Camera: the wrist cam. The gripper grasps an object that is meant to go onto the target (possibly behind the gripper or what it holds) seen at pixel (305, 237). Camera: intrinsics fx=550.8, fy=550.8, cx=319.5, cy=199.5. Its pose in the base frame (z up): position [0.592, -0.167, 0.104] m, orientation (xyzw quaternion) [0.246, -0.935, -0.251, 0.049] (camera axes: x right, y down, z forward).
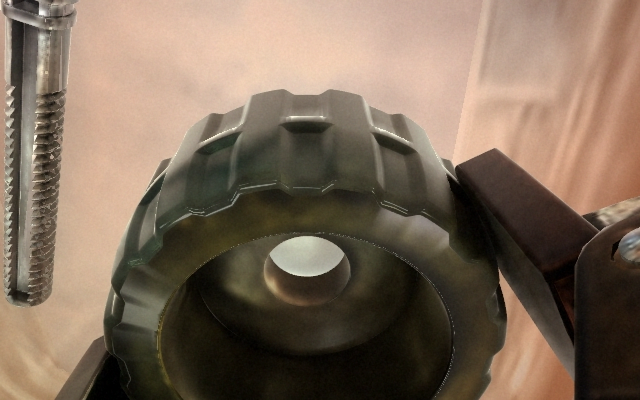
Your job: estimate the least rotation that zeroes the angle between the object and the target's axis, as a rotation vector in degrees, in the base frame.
[-2, 2, 0]

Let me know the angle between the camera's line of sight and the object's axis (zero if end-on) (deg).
33°

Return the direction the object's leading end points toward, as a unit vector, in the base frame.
[0.04, 0.03, -1.00]

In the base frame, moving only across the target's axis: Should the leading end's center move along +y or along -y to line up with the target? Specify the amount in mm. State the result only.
+y, 0.5 mm

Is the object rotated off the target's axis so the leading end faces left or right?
left

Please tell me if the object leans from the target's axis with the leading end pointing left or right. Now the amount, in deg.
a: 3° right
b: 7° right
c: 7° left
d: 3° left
d

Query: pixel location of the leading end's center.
[307, 241]

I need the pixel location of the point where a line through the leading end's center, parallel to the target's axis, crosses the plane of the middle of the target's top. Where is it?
[307, 235]

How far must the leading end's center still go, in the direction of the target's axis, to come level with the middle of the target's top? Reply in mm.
1.9 mm

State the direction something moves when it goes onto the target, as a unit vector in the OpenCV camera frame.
[0.03, -0.49, 0.87]

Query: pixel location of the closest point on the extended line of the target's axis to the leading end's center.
[305, 243]

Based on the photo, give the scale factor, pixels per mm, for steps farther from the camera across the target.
4.3

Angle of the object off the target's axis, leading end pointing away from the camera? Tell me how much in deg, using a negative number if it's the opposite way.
+1

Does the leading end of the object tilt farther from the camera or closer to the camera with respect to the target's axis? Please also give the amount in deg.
farther, 1°

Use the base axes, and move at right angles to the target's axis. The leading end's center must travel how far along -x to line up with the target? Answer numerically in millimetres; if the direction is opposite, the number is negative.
-0.1

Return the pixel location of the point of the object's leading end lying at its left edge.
[143, 230]

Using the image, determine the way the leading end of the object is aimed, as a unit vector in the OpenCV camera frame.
[-0.02, -0.49, 0.87]

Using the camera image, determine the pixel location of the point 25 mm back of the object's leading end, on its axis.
[306, 333]
